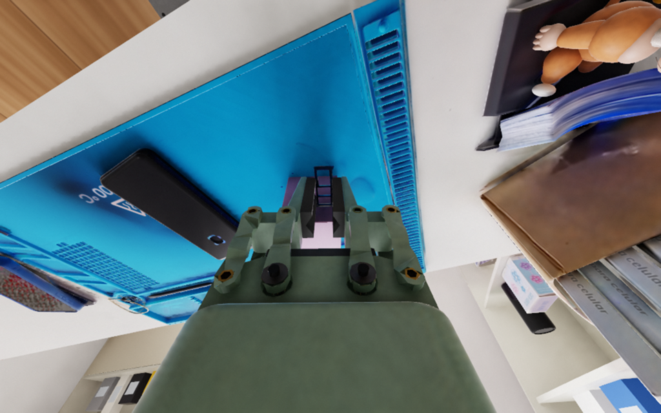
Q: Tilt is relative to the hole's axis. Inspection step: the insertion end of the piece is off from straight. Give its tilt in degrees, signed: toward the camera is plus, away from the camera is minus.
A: 5°
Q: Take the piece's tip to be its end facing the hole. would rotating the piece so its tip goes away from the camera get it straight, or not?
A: yes
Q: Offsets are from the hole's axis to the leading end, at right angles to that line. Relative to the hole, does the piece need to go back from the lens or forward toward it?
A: Back from the lens, 2.4 mm.
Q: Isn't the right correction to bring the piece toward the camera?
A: No
